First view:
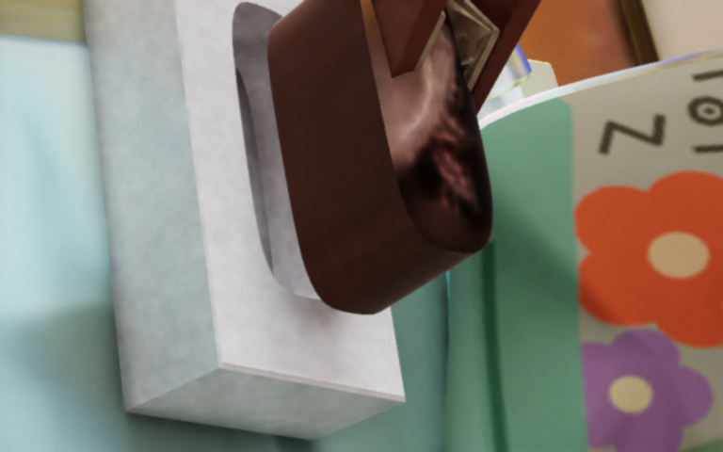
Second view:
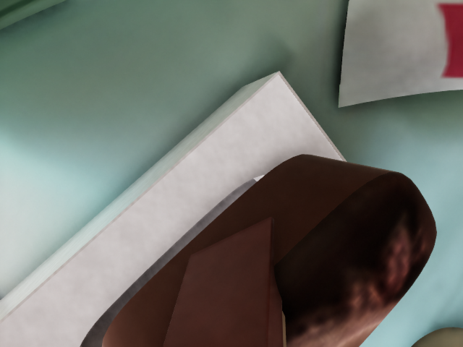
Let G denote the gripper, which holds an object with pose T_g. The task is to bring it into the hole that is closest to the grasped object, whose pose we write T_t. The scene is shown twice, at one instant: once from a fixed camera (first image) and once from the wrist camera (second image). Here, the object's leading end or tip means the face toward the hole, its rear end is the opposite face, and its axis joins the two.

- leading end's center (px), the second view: (230, 266)

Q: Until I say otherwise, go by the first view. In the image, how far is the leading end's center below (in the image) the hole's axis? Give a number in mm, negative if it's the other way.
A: 8.7

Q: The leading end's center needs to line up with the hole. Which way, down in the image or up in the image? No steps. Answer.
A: up
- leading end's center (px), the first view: (326, 164)
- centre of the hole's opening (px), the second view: (199, 284)
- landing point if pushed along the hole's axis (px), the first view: (294, 181)

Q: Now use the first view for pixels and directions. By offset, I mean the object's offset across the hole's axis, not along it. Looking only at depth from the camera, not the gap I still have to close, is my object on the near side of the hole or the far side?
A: It's on the near side.

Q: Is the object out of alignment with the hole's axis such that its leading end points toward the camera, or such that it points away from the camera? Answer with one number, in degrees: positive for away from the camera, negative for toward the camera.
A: 5.3

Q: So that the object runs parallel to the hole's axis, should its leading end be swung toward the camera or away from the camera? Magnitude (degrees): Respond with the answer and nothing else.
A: 5.3° toward
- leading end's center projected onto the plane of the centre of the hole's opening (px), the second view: (217, 258)

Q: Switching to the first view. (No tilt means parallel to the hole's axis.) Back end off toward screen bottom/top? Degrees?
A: Toward screen top, 6.0°
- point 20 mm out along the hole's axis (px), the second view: (220, 304)
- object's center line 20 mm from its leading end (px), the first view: (378, 126)
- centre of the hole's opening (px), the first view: (284, 147)
